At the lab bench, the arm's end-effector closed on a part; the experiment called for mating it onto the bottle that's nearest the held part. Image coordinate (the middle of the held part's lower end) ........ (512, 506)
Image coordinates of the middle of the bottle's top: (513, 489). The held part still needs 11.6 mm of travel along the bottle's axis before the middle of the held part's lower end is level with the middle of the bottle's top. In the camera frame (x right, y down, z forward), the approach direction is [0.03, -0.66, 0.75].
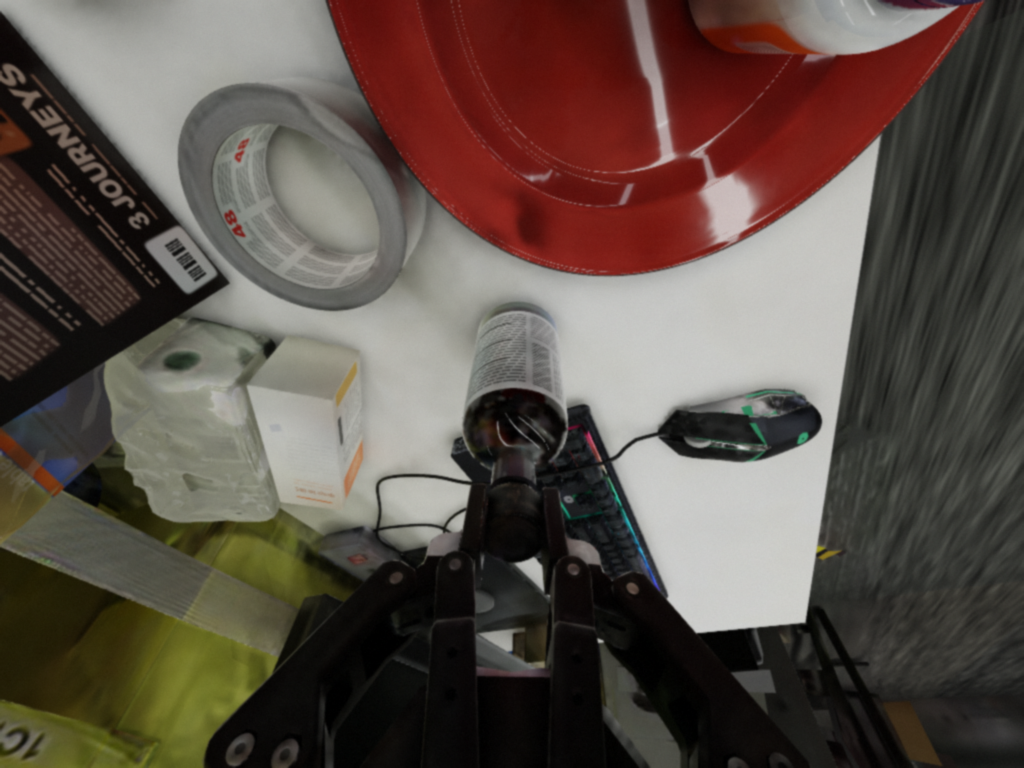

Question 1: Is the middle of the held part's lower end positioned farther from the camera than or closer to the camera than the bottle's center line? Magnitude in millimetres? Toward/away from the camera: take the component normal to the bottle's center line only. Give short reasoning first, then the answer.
Leading end at (512, 506), bottle at (513, 489)
Gap along the axis ≈ 11.6 mm
Pushed straight on, it lands at (513, 484)
Its miss has a component of 4.1 px closer to the camera
Scale that way ≈ 1.18 px/mm
Offset = 4.1 / 1.18 = 3.5 mm
Final answer: Closer, 3.5 mm
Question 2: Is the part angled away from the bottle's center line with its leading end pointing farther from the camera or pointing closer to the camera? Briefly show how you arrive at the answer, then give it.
If it were straight, the part would be seen about 60° from end-on
It's seen about 38° from end-on
Its back end leans 60 - 38 = 22° closer to the camera, so its leading end points farther from the camera
Final answer: Farther
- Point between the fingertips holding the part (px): (513, 500)
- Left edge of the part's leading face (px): (482, 506)
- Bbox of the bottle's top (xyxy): [490, 475, 536, 501]
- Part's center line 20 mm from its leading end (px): (512, 539)
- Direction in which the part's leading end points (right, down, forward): [0.01, -0.35, 0.94]
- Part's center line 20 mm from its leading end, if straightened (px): (511, 550)
